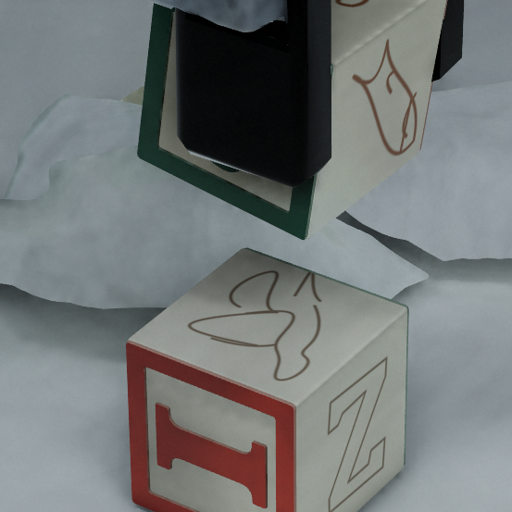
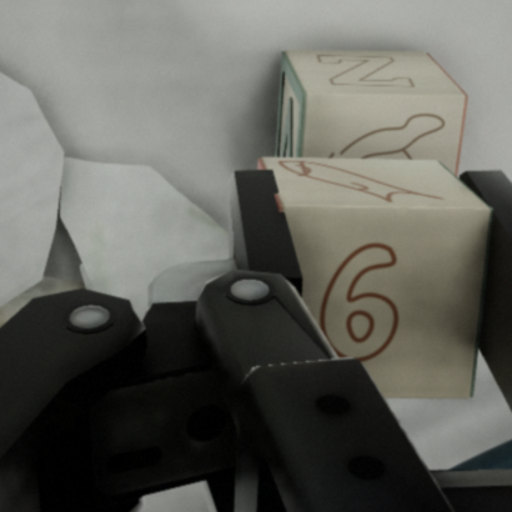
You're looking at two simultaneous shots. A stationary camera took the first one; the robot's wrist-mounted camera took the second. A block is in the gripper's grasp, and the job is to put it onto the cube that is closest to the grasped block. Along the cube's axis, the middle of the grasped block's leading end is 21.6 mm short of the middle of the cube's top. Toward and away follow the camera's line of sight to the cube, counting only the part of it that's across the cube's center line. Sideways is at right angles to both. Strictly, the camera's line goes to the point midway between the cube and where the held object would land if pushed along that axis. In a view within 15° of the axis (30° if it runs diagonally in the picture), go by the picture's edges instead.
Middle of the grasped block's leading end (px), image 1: (280, 155)
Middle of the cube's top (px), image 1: (268, 322)
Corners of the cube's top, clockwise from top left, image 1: (122, 340), (243, 244), (411, 305), (295, 406)
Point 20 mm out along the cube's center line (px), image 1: (267, 205)
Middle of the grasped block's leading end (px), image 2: (343, 242)
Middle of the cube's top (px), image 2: (378, 169)
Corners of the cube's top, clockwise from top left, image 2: (302, 92), (470, 94), (449, 242), (291, 241)
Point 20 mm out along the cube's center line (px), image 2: (403, 213)
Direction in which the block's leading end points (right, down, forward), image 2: [-0.03, -0.27, 0.96]
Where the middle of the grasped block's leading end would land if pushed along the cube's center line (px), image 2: (322, 192)
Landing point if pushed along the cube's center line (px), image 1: (280, 280)

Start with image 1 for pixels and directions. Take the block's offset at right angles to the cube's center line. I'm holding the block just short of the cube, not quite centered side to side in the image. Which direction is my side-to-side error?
Rightward.

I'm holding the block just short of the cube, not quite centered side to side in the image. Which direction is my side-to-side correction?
Leftward.

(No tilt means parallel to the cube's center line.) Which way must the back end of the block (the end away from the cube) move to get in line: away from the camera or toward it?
Away from the camera

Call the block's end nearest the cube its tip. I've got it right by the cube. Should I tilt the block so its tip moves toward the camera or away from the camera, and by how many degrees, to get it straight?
Tip toward the camera, 4°

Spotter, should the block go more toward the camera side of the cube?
Yes

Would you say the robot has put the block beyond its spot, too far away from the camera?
Yes

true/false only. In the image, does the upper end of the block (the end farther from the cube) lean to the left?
false

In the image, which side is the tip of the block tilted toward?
Left

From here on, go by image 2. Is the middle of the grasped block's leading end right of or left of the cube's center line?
Left

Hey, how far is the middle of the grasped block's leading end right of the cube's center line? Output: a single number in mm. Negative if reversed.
-11.3

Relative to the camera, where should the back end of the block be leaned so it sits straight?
Away from the camera

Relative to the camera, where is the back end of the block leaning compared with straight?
Toward the camera
